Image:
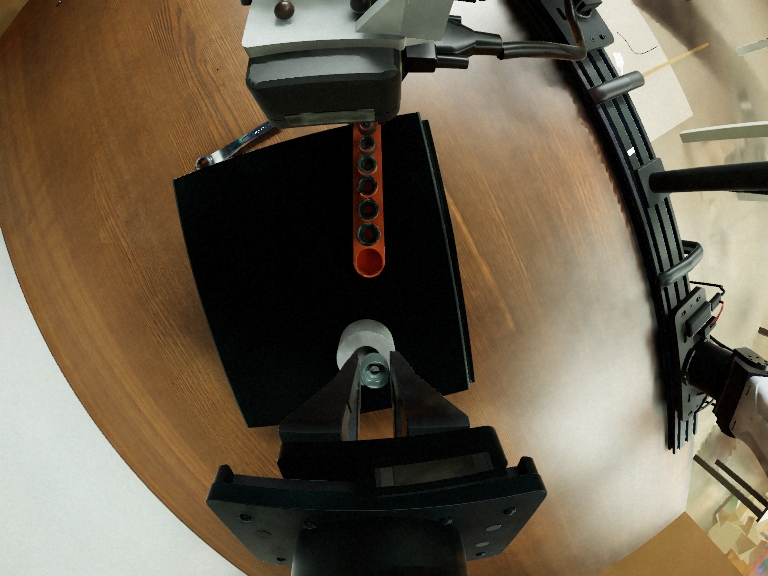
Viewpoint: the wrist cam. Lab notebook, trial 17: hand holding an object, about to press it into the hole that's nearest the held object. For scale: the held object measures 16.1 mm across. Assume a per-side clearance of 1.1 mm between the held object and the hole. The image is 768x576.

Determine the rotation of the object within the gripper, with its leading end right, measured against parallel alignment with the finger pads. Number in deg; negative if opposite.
-2
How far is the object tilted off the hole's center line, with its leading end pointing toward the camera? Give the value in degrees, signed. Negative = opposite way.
-9
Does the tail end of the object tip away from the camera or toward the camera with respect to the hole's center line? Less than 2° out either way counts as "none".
toward
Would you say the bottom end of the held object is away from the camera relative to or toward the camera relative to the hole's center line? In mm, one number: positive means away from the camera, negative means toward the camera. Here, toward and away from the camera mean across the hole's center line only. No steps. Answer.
-2.3
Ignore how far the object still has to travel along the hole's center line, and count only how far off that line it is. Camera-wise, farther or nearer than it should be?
Nearer
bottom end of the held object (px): (374, 365)
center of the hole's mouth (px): (366, 359)
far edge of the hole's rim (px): (366, 372)
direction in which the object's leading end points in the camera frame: [-0.06, -0.04, 1.00]
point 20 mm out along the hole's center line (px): (366, 373)
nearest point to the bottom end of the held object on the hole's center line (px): (366, 369)
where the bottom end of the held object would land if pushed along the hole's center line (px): (373, 356)
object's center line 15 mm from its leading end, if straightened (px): (374, 377)
